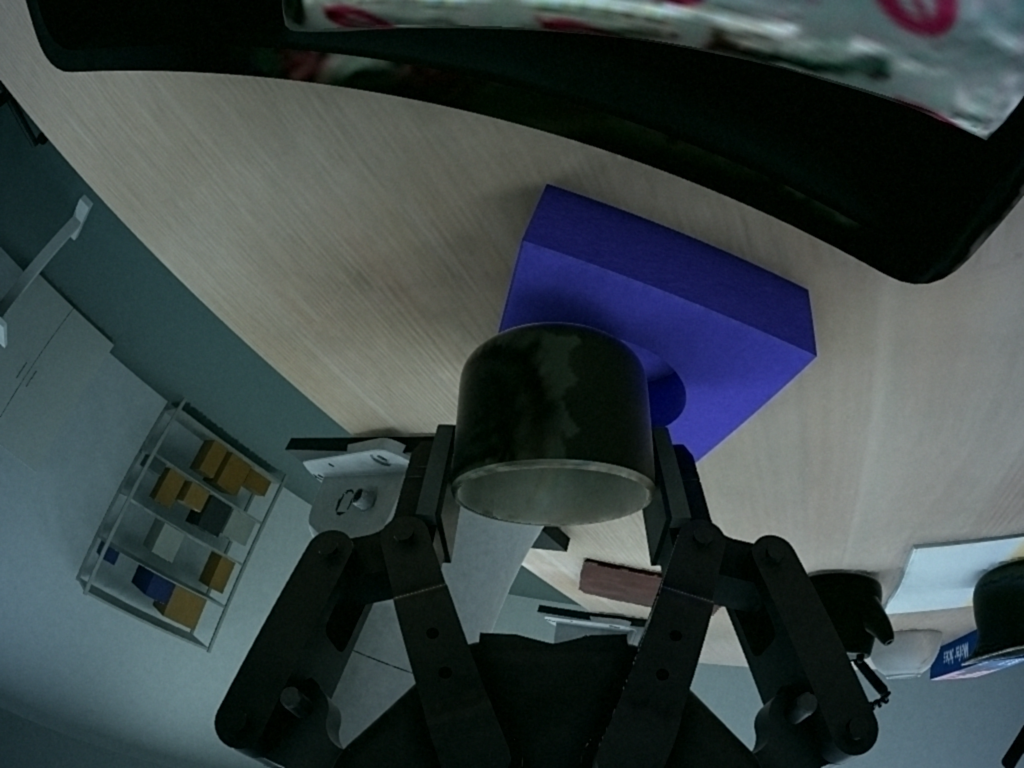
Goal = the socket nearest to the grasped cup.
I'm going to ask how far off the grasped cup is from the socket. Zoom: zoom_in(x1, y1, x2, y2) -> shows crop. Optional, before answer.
zoom_in(320, 110, 800, 590)
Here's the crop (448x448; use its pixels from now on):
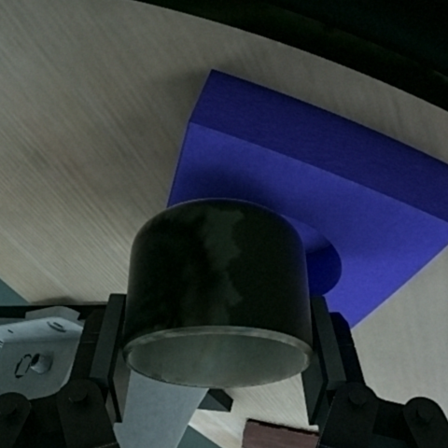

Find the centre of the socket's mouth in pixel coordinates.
(264, 262)

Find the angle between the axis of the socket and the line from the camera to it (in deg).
55.7°

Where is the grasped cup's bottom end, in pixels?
(217, 240)

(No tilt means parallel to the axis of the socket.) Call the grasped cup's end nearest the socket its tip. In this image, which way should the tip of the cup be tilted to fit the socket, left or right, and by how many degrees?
Right, 14.0 degrees

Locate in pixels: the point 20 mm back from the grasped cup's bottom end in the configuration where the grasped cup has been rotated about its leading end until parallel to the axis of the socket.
(203, 289)

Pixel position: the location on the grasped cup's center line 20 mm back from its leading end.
(217, 293)

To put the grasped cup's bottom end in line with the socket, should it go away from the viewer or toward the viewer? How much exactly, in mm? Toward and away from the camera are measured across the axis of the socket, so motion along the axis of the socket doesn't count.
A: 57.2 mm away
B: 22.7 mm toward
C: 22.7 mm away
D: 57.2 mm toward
C

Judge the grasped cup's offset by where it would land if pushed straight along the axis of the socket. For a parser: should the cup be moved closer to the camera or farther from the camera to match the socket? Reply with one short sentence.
It should be moved farther from the camera.

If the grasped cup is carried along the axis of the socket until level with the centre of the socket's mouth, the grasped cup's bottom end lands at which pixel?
(225, 215)

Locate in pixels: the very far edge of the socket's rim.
(251, 299)

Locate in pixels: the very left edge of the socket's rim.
(188, 242)

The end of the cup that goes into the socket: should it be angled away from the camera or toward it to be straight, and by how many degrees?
Away from the camera, 3.0°

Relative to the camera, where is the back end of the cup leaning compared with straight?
Away from the camera

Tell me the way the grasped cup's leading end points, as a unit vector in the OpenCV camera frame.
[0.04, -0.86, 0.51]
